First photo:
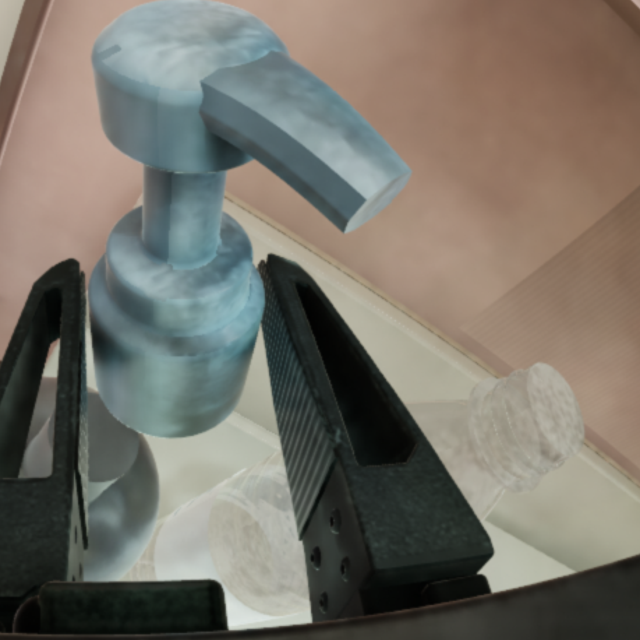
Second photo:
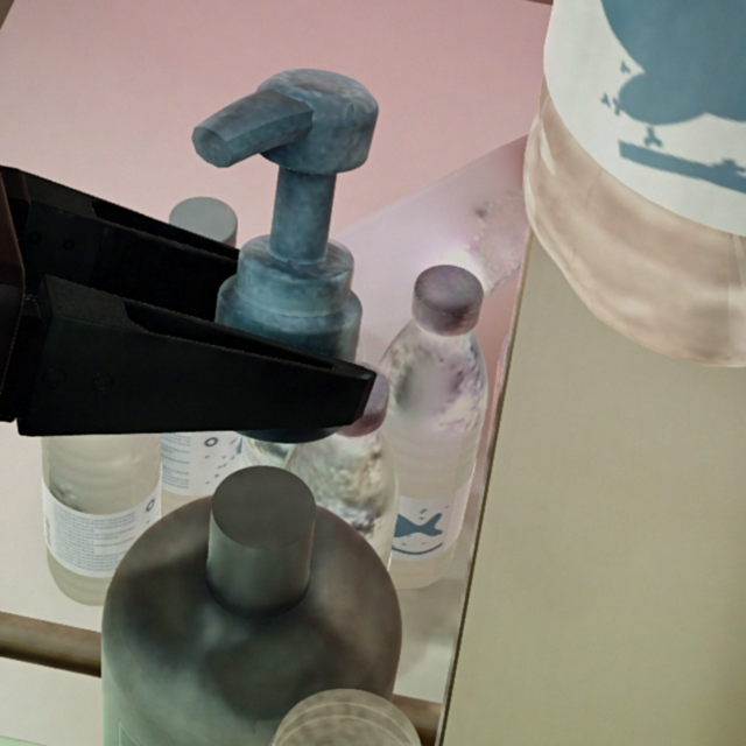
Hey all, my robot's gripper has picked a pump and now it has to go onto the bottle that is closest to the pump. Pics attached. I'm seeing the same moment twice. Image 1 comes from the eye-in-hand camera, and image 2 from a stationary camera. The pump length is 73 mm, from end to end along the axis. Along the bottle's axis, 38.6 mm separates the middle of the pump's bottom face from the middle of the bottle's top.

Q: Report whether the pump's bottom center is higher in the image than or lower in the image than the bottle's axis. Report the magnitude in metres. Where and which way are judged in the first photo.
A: 0.000 m
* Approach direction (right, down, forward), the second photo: [-0.10, 0.65, 0.75]
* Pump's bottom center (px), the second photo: (276, 410)
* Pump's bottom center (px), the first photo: (170, 373)
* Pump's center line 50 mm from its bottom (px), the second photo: (305, 188)
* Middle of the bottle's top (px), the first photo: (94, 436)
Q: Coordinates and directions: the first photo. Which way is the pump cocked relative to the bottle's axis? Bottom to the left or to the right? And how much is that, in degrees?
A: Right, 21°
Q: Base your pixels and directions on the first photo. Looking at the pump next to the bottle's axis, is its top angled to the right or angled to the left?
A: Left
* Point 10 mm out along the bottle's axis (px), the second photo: (266, 479)
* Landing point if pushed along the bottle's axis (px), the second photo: (266, 519)
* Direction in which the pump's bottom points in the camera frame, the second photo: [-0.14, 0.88, 0.45]
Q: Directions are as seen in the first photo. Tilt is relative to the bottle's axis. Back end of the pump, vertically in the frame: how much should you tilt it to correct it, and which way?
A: 7°, down
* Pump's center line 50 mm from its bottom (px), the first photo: (185, 169)
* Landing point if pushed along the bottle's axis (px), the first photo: (107, 438)
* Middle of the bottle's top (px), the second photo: (263, 506)
